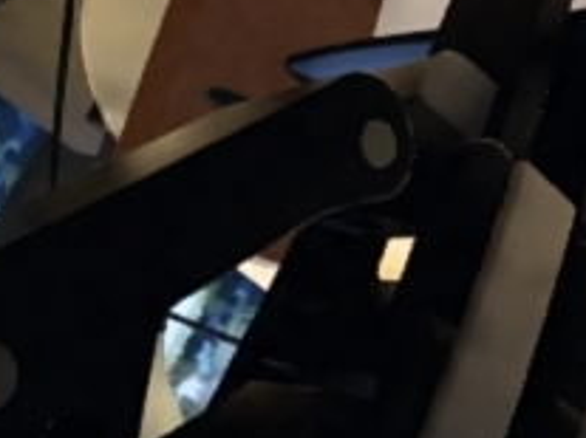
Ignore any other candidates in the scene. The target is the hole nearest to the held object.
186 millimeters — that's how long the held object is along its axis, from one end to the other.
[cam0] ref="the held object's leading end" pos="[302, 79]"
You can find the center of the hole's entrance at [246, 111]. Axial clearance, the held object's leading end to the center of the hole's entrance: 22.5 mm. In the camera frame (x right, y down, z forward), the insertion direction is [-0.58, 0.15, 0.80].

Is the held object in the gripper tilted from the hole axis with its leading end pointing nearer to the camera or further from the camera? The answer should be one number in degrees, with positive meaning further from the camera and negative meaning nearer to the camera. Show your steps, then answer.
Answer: If it were straight, the held object would be seen about 35° from end-on
It's seen about 35° from end-on
Its rear end leans 35 - 35 = 0°
Answer: 0
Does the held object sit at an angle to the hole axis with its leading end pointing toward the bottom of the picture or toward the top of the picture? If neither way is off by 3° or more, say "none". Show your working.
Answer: Leading end at [302, 79]
50 mm back along its center line: [460, 53]
If it were straight, that would be at [459, 52]
The difference has a component of 1.7 px toward the bottom of the picture
At about 5.53 px/mm, that's 1.7 / 5.53 = 0.3 mm
Its rear end leans asin(0.3 / 50) = 0° that way
Answer: none
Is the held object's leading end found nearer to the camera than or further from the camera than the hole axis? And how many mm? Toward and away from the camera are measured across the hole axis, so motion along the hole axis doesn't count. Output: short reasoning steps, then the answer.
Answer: Leading end at [302, 79], hole at [246, 111]
Gap along the axis ≈ 22.5 mm
Pushed straight in, it lands at [251, 88]
Its miss has a component of 8.5 px further from the camera
Scale that way ≈ 3.45 px/mm
Offset = 8.5 / 3.45 = 2.5 mm
Answer: further, 2.5 mm
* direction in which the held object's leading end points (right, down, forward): [-0.59, 0.15, 0.79]
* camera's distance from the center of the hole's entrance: 20.8 cm
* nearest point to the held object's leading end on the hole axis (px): [297, 105]
